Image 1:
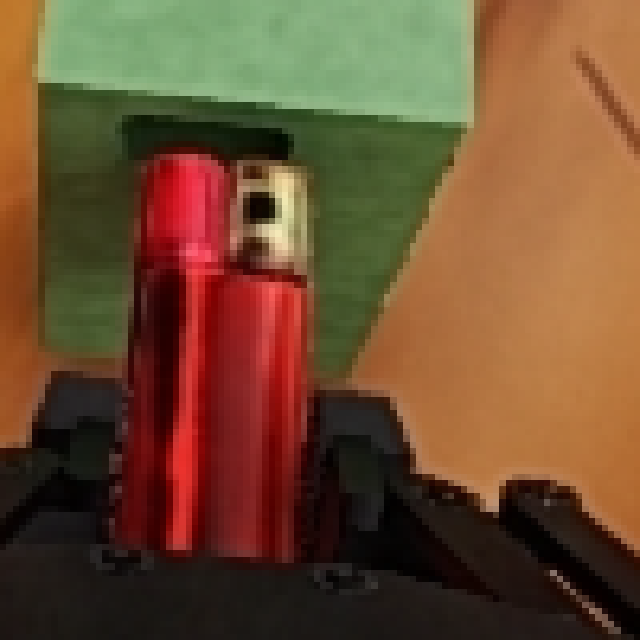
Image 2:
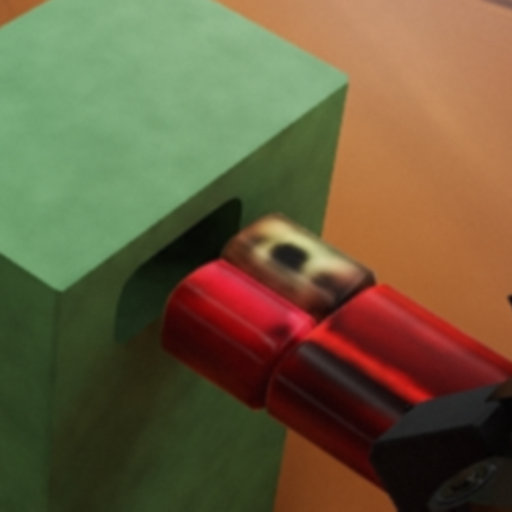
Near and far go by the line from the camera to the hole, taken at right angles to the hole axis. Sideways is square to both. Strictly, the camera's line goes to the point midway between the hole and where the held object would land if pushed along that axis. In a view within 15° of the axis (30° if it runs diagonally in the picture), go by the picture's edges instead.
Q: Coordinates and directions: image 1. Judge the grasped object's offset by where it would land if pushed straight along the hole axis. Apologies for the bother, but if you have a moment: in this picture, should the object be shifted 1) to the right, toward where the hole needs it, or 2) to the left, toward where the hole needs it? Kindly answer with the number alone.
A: 2
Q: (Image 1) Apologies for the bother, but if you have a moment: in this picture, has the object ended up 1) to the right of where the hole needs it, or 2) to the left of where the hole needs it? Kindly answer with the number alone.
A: 1
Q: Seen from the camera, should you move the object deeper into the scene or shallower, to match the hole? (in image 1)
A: Shallower
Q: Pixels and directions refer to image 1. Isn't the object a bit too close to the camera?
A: No
